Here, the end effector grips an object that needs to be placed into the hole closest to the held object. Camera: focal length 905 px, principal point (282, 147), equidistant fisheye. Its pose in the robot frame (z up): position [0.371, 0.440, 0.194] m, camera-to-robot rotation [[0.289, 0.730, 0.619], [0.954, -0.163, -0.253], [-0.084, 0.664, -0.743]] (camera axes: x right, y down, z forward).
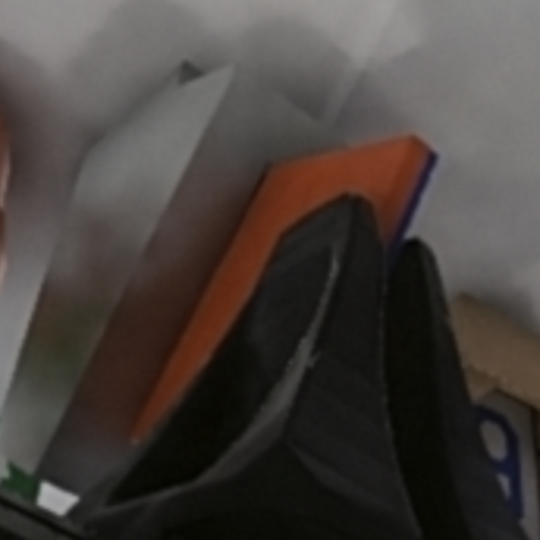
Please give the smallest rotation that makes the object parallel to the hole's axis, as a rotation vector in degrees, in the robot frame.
[0, 0, 0]
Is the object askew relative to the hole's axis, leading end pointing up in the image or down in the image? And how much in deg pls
down, 0.6°
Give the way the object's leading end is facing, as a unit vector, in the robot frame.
[0.46, -0.75, -0.48]
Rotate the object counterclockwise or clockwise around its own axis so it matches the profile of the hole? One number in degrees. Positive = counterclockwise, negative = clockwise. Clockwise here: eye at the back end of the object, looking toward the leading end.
2.4
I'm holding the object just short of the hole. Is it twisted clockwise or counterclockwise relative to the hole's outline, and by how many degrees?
Clockwise, 2.4 degrees.
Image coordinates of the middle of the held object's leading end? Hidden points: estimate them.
(216, 304)
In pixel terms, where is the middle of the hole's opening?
(213, 317)
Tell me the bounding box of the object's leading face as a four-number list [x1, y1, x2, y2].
[127, 164, 295, 455]
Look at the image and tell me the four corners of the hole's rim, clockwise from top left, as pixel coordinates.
(263, 171), (291, 190), (161, 471), (128, 456)
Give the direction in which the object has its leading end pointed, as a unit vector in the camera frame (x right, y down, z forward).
[-0.55, 0.14, 0.83]
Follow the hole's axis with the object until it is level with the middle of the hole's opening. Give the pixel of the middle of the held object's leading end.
(215, 304)
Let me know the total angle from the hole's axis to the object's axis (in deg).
0.6°
